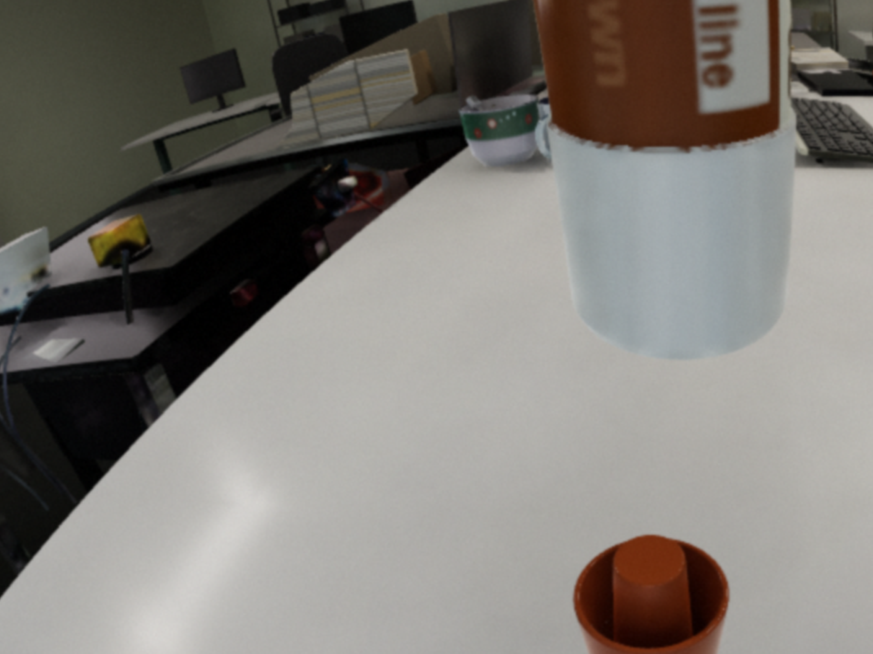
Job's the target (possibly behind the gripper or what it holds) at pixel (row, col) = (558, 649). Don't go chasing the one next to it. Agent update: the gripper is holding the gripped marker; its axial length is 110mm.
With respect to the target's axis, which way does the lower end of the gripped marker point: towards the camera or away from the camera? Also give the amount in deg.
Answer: 8 deg away

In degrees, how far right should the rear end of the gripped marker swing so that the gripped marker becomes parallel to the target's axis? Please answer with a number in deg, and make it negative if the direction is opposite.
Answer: -1

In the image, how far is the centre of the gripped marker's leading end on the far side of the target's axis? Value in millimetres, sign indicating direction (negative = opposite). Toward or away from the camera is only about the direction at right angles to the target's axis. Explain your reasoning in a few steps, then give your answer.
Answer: Lower end at (679, 300), target at (649, 558)
Gap along the axis ≈ 33.3 mm
Pushed straight on, it lands at (686, 577)
Its miss has a component of 20.4 px towards the camera
Scale that way ≈ 6.4 px/mm
Offset = 20.4 / 6.4 = 3.2 mm
=> -3.2
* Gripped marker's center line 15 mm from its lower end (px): (673, 129)
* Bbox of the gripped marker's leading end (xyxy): [573, 248, 785, 365]
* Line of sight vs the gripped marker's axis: 57 deg
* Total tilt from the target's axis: 8 deg
